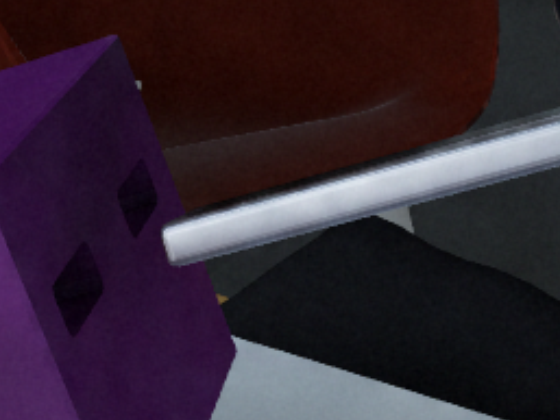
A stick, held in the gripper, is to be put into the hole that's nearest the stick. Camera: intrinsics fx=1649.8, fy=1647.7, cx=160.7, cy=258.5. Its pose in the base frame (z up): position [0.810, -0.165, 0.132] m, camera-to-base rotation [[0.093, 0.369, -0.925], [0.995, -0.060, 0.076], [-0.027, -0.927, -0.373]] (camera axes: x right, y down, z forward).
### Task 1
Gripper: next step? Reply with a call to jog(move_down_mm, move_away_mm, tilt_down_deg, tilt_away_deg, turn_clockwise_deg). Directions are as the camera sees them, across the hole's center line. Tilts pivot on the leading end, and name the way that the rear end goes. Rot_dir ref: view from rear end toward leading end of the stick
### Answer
jog(1.9, 0.9, 0, 1, -13)

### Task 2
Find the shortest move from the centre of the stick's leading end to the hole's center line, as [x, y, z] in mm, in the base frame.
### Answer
[-0.1, 0.7, -2.0]

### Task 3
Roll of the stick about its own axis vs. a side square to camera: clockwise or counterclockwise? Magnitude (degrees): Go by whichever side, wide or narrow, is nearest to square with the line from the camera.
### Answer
Counterclockwise, 4.8 degrees

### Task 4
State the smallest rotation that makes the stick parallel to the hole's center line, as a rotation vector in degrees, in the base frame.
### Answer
[0, 0, 1]

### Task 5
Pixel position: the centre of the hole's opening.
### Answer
(79, 287)

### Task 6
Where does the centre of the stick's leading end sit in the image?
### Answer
(178, 238)

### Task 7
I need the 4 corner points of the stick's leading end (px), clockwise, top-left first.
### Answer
(154, 227), (189, 208), (201, 249), (167, 270)

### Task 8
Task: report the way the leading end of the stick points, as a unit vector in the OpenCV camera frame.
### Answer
[-0.91, 0.24, 0.33]

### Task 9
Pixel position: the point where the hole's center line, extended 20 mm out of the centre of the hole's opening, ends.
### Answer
(286, 232)

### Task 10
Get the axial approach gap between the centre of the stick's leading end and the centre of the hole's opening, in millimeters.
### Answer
10.7 mm

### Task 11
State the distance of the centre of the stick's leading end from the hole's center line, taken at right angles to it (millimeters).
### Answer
2.1 mm
